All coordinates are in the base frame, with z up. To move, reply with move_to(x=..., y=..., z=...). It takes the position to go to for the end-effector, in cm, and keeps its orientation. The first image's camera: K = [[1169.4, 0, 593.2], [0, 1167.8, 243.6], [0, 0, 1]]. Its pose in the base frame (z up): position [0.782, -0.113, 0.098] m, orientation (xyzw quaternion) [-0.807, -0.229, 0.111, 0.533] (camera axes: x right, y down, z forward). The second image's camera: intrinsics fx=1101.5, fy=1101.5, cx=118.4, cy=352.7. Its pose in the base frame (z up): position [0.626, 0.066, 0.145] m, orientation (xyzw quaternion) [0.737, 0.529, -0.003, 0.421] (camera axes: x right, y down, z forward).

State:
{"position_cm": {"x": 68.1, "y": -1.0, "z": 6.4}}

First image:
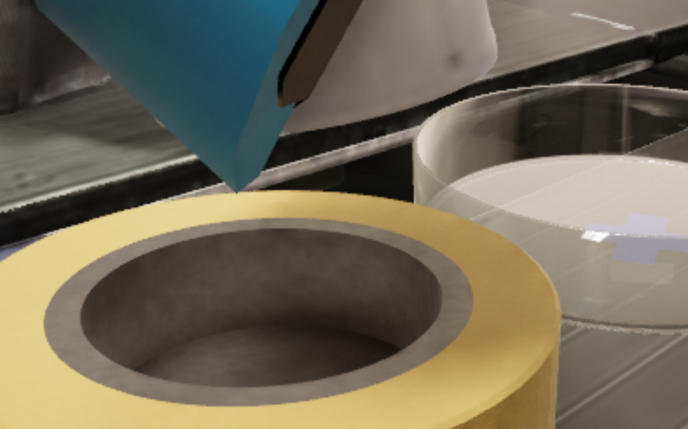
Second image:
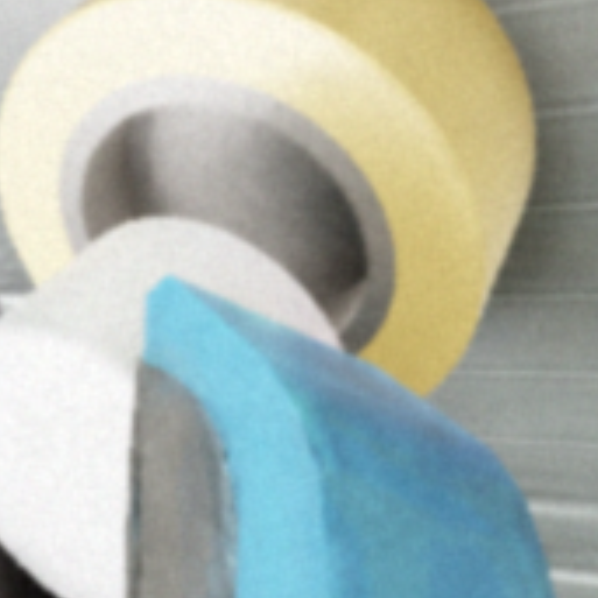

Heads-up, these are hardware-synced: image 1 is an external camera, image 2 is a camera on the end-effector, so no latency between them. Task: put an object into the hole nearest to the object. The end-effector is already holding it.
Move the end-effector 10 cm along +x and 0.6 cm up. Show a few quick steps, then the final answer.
Now at {"x": 68.1, "y": -1.0, "z": 6.4}
Move by {"x": 10.0, "y": 0.0, "z": 0.6}
x: 68.1 + 10.0 = 78.1
y: -1.0 + 0.0 = -1.0
z: 6.4 + 0.6 = 7.0
Final answer: move_to(x=78.1, y=-1.0, z=7.0)
